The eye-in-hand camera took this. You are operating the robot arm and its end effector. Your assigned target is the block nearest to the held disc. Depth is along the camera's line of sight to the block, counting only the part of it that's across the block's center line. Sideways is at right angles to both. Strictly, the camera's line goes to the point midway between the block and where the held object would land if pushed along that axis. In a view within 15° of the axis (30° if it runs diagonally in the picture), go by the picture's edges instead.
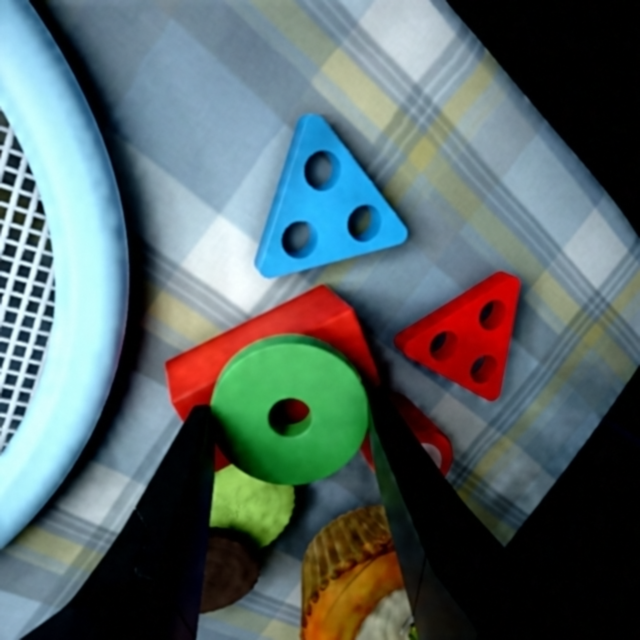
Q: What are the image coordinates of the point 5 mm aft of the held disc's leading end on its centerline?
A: (290, 413)

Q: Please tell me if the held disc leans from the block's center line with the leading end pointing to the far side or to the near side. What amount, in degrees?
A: Far side, 8°

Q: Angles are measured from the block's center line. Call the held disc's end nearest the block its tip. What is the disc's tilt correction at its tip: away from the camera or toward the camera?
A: The tip needs 8° toward the camera.

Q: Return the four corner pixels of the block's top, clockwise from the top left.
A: (168, 401), (354, 307), (384, 385), (214, 476)

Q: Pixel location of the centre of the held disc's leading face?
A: (290, 404)

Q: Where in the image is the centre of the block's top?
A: (283, 392)

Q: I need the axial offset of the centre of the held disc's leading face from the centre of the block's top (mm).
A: 7.2 mm

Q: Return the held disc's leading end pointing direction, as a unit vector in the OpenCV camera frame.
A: [-0.05, -0.32, 0.95]

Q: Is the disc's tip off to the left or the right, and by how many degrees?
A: The right, 13°

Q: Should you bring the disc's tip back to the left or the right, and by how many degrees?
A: The left, 13°

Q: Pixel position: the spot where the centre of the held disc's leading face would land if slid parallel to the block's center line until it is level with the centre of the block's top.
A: (283, 393)

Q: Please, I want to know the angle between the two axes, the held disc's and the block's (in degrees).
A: 15°
